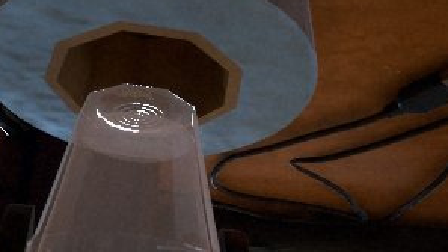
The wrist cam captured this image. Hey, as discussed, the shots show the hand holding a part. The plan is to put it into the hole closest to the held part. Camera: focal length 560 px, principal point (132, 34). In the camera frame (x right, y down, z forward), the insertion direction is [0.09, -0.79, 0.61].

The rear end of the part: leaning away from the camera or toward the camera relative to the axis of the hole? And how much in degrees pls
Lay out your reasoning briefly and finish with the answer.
If it were straight, the part would be seen about 60° from end-on
It's seen about 62° from end-on
Its rear end leans 62 - 60 = 2° away from the camera, so its leading end points toward the camera
Final answer: away, 2 deg
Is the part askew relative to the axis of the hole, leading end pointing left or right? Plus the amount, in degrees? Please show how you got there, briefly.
Leading end at (138, 112)
30 mm back along its center line: (129, 215)
If it were straight, that would be at (128, 214)
The difference has a component of 0.7 px right
At about 3.9 px/mm, that's 0.7 / 3.9 = 0.2 mm
Its rear end leans asin(0.2 / 30) = 0° that way
Final answer: 0 deg
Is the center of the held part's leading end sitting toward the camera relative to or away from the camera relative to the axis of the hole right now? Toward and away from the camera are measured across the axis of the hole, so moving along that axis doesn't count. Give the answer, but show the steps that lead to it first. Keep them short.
Leading end at (138, 112), hole at (142, 85)
Gap along the axis ≈ 1.8 mm
Pushed straight in, it lands at (139, 106)
Its miss has a component of 22.1 px away from the camera
Scale that way ≈ 1.87 px/mm
Offset = 22.1 / 1.87 = 11.8 mm
Final answer: away
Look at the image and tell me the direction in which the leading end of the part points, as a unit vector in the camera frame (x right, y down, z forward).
[0.09, -0.81, 0.58]
